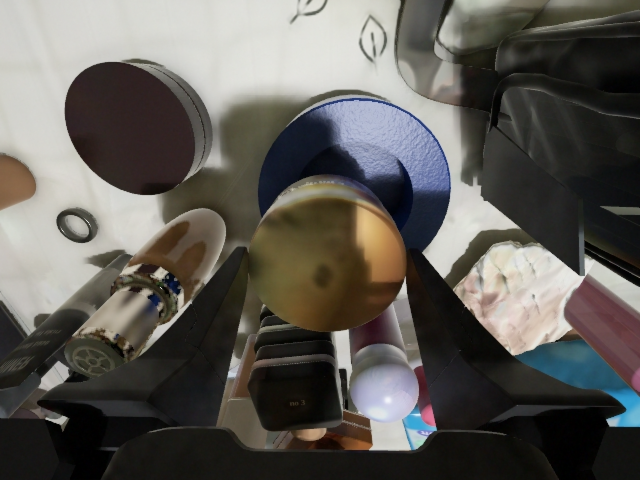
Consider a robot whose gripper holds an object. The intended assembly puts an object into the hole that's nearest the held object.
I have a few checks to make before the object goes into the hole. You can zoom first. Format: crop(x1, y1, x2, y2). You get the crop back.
crop(140, 60, 450, 370)
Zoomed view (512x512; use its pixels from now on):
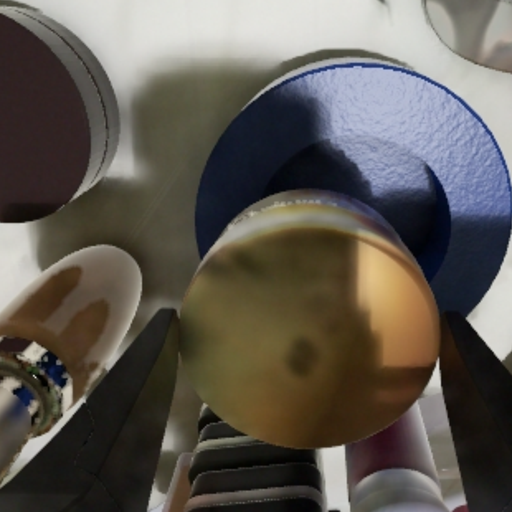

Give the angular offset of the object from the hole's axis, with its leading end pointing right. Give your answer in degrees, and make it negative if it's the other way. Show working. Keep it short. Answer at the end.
Leading end at [308, 289]
30 mm back along its center line: [308, 333]
If it were straight, that would be at [307, 335]
The difference has a component of 0.9 px right
At about 3.53 px/mm, that's 0.9 / 3.53 = 0.3 mm
Its back end leans asin(0.3 / 30) = 1° that way, so its leading end points left
Answer: -1

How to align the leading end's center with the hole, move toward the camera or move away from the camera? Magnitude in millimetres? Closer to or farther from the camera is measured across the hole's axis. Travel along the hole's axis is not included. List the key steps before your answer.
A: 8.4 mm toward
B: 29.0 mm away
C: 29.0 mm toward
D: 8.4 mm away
Leading end at [308, 289], hole at [351, 235]
Gap along the axis ≈ 24.8 mm
Pushed straight in, it lands at [309, 259]
Its miss has a component of 21.2 px away from the camera
Scale that way ≈ 2.51 px/mm
Offset = 21.2 / 2.51 = 8.4 mm
Answer: A

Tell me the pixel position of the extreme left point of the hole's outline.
[255, 243]

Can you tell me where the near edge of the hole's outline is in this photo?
[346, 134]

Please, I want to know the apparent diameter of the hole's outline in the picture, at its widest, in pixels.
198

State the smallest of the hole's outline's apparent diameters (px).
184

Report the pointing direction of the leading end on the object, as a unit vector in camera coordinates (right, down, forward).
[0.02, -0.43, 0.90]

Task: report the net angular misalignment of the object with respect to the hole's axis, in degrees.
2
